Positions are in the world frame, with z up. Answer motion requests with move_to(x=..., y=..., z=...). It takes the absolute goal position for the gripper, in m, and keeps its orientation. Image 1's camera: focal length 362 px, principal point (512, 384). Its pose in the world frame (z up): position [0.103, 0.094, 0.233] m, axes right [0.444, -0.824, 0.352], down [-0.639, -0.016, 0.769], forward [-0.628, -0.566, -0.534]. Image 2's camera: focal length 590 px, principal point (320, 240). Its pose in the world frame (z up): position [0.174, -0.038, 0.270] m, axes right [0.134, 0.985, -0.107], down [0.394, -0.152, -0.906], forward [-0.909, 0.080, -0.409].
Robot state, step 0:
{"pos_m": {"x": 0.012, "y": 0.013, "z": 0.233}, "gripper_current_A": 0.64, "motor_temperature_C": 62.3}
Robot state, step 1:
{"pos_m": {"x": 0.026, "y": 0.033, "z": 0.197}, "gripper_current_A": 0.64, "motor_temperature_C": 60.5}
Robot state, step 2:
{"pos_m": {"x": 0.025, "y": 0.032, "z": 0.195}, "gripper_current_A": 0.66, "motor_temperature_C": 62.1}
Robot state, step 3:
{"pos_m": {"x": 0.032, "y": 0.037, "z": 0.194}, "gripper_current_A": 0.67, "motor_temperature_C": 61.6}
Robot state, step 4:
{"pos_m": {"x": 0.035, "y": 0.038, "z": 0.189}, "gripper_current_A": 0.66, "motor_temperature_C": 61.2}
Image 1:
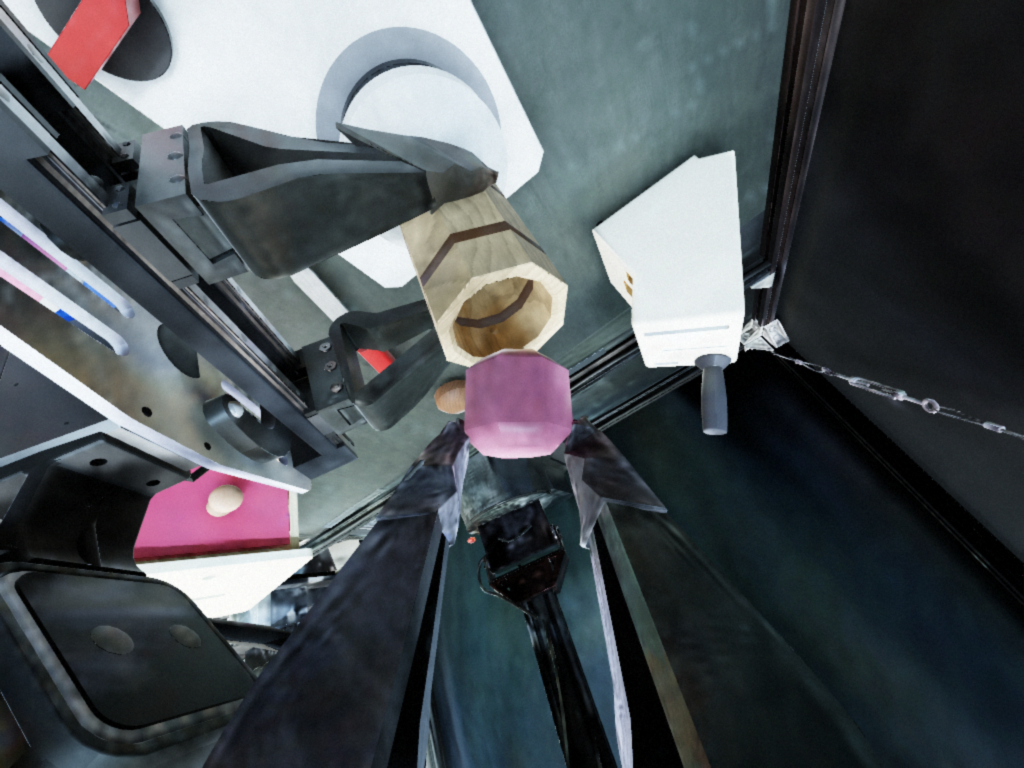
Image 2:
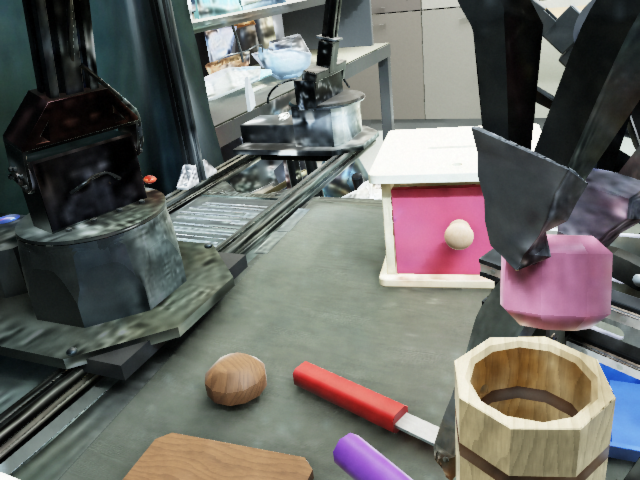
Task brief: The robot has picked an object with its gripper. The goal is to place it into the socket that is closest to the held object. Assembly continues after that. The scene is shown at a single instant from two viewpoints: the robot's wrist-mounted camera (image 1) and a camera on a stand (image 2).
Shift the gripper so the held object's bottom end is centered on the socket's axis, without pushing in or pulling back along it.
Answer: move_to(x=0.034, y=0.033, z=0.189)

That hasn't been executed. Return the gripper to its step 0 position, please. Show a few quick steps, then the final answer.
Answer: Now at {"x": 0.035, "y": 0.038, "z": 0.189}
Move by {"x": -0.023, "y": -0.025, "z": 0.044}
x: 0.035 - 0.023 = 0.012
y: 0.038 - 0.025 = 0.013
z: 0.189 + 0.044 = 0.233
=> move_to(x=0.012, y=0.013, z=0.233)
